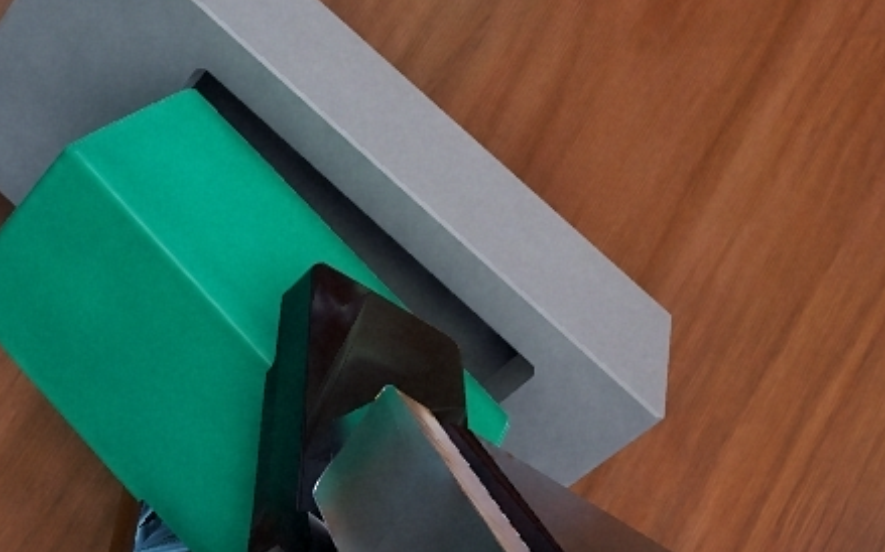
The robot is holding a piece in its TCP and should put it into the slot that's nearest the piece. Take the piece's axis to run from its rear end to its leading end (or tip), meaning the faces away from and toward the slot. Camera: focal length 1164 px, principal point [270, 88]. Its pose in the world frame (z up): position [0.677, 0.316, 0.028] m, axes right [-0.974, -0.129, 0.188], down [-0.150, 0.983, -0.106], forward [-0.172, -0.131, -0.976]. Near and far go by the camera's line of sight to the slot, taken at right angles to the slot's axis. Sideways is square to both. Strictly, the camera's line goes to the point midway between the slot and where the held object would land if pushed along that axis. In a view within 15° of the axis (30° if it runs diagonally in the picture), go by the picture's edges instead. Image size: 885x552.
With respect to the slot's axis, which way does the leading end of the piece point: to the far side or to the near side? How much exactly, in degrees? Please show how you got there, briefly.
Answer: Leading end at [285, 309]
20 mm back along its center line: [215, 375]
If it were straight, that would be at [229, 393]
The difference has a component of 5.4 px to the near side
At about 6.58 px/mm, that's 5.4 / 6.58 = 0.8 mm
Its rear end leans asin(0.8 / 20) = 2° that way, so its leading end points to the far side
=> Far side, 2°
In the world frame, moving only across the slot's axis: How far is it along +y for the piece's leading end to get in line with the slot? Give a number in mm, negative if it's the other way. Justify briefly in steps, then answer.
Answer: Move right ≈ 0.0 mm, along [-0.87, 0.45, 0.21]
Move to the far side ≈ -0.2 mm, along [0.24, 0.75, -0.61]
y: 0.0 × 0.45 + -0.2 × 0.75 = -0.2 mm
=> -0.2
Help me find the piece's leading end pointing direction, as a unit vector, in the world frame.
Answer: [-0.53, -0.39, -0.75]
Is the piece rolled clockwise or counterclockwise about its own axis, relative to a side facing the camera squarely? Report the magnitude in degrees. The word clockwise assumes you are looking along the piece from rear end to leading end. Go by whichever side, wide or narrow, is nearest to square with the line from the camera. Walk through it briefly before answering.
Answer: Across its leading end, its midline runs from [135, 150] to [444, 478]
Square to the camera, that would run from [138, 147] to [441, 480]
So it's rolled about 1° counterclockwise
=> Counterclockwise, 1°
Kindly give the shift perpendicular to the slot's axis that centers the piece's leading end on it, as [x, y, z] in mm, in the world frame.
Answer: [0.0, -0.2, 0.1]
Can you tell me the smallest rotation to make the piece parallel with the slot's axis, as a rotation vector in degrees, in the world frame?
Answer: [-4, -5, 5]
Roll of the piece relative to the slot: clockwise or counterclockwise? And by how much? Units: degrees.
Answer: 0°
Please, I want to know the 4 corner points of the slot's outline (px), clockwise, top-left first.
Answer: [199, 63], [540, 370], [399, 484], [88, 201]
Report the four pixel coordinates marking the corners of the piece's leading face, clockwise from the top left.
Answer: [192, 81], [518, 419], [375, 532], [83, 214]
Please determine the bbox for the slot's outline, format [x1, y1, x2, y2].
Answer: [88, 63, 540, 484]
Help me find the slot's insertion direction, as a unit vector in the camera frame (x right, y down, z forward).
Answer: [0.34, -0.33, 0.88]
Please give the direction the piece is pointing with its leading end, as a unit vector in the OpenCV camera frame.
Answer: [0.43, -0.22, 0.88]
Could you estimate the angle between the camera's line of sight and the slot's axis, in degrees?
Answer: 34°
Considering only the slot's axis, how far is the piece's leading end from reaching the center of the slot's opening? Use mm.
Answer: 7.4 mm
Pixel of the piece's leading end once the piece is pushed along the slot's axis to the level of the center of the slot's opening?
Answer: [302, 283]
